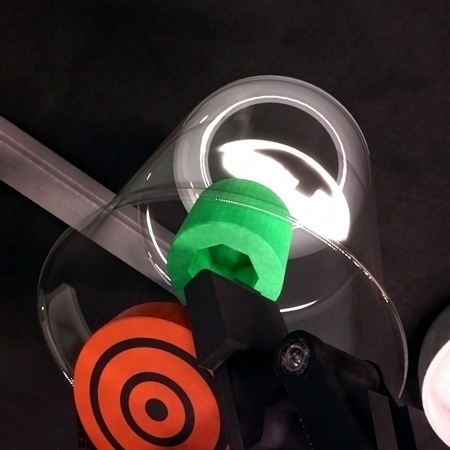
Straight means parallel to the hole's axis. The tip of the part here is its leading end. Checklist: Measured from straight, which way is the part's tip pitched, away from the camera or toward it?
The tip is pitched 15° away from the camera.
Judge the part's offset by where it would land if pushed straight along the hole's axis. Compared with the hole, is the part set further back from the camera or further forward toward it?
Further back
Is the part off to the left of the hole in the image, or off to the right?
It's off to the right.
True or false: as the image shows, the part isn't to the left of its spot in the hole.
True
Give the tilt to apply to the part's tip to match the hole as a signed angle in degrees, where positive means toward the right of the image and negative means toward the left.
-11°
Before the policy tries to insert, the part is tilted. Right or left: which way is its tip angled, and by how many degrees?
Right, 11 degrees
